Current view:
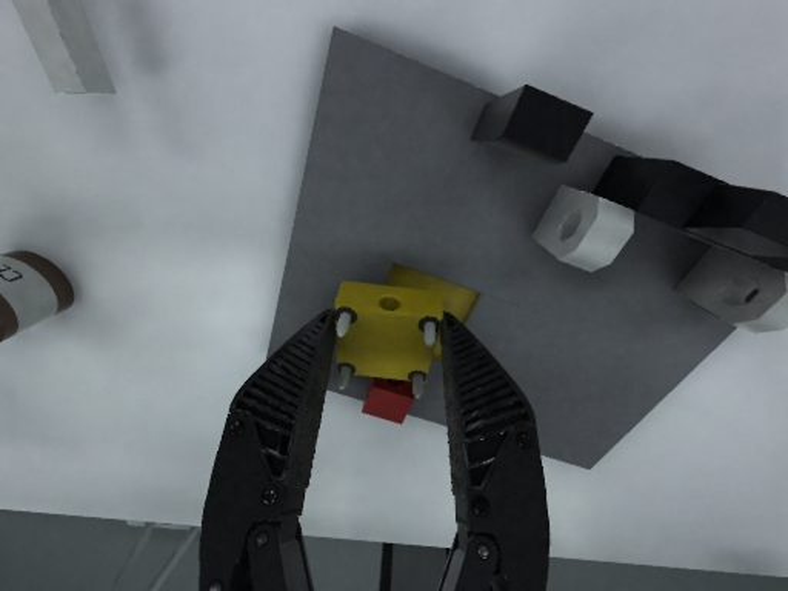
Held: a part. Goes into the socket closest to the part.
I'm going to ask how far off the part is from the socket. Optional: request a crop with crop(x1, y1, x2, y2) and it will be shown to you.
crop(250, 80, 570, 400)
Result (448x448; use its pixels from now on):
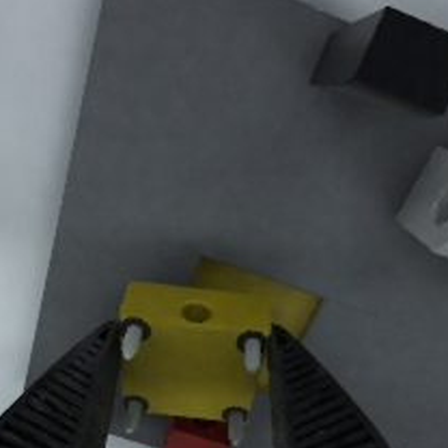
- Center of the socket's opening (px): (239, 331)
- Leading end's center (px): (194, 336)
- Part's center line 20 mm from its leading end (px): (189, 378)
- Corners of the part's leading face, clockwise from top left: (131, 279), (267, 294), (246, 384), (132, 371)
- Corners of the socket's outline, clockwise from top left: (200, 254), (326, 298), (272, 397), (160, 360)
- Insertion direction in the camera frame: [0.06, -0.45, 0.89]
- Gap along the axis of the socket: 7 mm
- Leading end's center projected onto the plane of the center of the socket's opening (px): (195, 327)
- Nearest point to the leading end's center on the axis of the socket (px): (239, 341)
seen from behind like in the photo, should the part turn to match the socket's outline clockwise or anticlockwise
clockwise
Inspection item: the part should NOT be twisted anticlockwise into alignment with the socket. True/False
True
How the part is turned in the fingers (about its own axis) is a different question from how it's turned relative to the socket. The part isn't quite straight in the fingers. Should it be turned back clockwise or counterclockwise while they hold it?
It should be turned back counterclockwise, 5.4 degrees.
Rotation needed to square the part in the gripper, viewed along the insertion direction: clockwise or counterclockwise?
Counterclockwise
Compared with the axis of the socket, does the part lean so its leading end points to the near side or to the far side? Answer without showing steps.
Near side
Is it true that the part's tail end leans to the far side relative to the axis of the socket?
Yes
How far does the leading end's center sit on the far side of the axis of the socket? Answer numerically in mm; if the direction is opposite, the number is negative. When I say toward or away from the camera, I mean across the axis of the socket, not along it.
-1
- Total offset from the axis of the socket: 17 mm
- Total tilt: 11.9°
